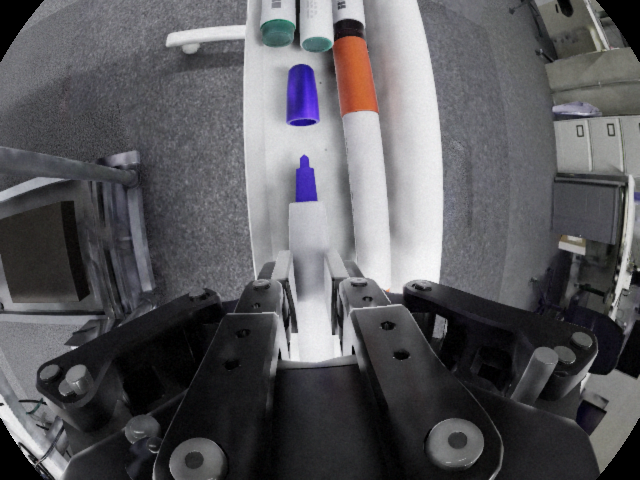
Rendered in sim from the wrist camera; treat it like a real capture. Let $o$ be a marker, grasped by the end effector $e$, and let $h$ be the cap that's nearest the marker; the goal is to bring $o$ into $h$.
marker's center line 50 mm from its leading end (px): (310, 265)
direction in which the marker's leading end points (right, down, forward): [-0.06, -0.99, -0.10]

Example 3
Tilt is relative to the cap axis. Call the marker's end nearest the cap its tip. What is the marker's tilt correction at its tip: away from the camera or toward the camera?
The tip needs 6° toward the camera.

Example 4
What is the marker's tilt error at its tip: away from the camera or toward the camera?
The tip is off by 6° away from the camera.
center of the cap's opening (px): (302, 122)
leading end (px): (304, 153)
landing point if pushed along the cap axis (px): (302, 122)

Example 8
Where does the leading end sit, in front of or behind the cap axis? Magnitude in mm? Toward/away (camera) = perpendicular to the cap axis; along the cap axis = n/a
behind, 0.3 mm
